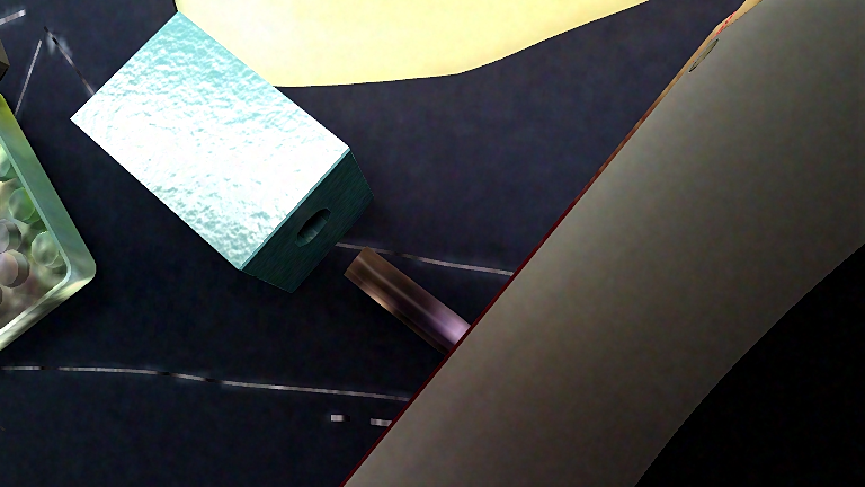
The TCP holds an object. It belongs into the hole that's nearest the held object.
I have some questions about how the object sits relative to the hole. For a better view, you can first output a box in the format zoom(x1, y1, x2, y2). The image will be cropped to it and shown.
zoom(250, 110, 520, 380)
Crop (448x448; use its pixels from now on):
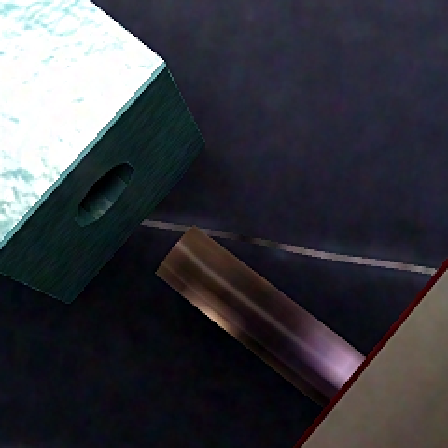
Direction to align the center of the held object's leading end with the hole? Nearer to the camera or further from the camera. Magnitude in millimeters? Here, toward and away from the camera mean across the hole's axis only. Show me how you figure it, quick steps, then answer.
Leading end at (175, 249), hole at (104, 194)
Gap along the axis ≈ 13.9 mm
Pushed straight in, it lands at (114, 198)
Its miss has a component of 9.6 px further from the camera
Scale that way ≈ 2.11 px/mm
Offset = 9.6 / 2.11 = 4.5 mm
=> 4.5 mm nearer
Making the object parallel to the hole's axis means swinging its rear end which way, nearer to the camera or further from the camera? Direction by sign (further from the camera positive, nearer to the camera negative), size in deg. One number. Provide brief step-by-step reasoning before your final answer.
If it were straight, the object would be seen about 75° from end-on
It's seen about 84° from end-on
Its rear end leans 84 - 75 = 9° further from the camera, so its leading end points nearer to the camera
=> -9
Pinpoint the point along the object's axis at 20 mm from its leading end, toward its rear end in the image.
(270, 324)
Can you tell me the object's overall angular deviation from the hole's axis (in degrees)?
10
